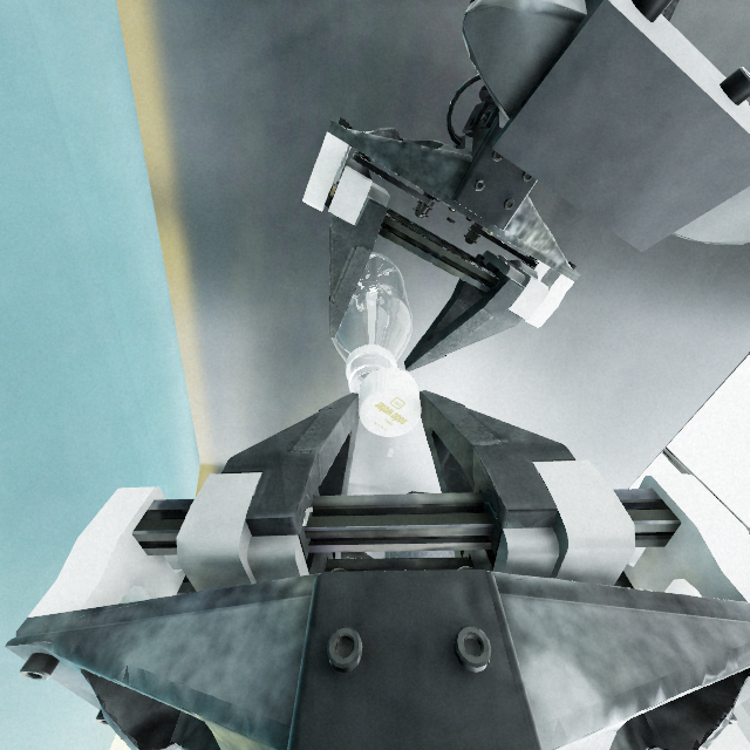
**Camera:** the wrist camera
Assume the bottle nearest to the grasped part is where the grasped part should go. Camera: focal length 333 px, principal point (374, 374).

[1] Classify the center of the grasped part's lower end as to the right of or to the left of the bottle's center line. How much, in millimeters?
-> Right, 9 mm
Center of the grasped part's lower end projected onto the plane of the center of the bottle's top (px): (387, 376)
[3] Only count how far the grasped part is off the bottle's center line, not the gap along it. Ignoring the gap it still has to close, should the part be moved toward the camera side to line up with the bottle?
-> No
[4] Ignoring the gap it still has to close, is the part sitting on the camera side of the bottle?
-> Yes
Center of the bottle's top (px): (371, 388)
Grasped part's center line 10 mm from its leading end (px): (389, 403)
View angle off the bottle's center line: 35.7°
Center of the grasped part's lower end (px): (388, 392)
